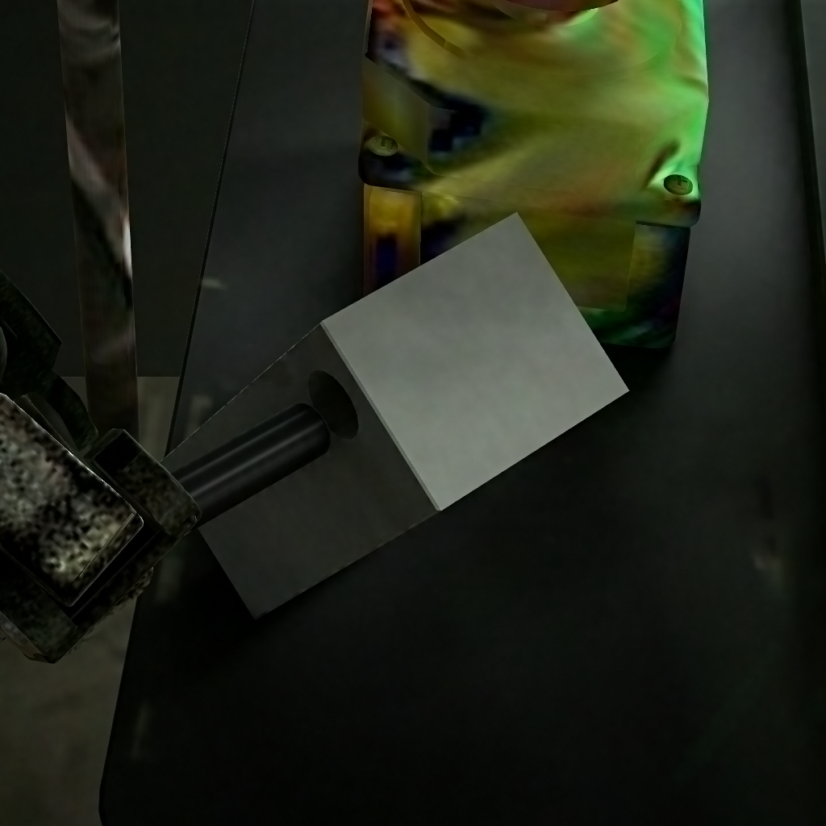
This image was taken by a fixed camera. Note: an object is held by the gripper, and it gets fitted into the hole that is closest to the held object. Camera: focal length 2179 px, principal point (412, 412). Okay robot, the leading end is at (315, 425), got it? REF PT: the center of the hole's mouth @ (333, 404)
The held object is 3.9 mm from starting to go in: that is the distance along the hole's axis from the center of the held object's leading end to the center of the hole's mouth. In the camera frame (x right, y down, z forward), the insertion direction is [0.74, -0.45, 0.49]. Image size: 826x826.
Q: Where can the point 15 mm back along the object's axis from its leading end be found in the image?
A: (252, 461)
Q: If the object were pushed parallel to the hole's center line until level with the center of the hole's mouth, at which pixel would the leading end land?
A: (332, 415)
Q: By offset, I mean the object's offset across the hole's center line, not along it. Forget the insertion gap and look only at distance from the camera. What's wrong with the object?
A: Too far from the camera.
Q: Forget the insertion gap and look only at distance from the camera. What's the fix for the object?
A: Move it toward the camera.
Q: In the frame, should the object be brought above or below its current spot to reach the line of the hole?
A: Above
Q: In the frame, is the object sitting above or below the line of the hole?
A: Below
